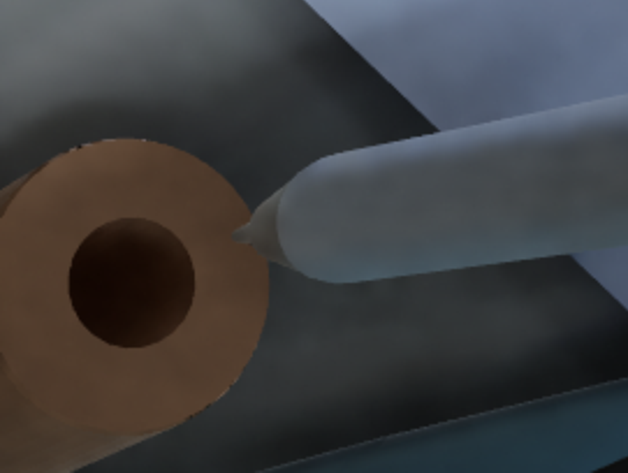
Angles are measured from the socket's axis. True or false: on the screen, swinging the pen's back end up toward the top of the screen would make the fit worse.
False

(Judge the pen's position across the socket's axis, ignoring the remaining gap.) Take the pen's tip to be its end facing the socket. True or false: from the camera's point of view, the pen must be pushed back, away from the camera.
True
